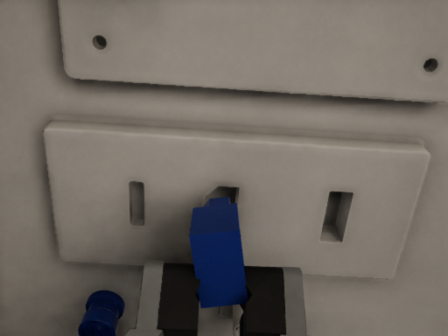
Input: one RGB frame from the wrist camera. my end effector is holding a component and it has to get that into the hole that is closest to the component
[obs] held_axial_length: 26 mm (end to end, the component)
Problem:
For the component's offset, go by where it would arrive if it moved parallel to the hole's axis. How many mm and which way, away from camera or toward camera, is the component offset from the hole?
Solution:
2.2 mm toward the camera.

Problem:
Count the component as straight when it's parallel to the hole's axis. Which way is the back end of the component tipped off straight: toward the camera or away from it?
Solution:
The back end is tipped toward the camera.

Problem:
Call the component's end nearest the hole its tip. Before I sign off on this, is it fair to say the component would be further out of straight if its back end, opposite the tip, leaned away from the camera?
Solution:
No
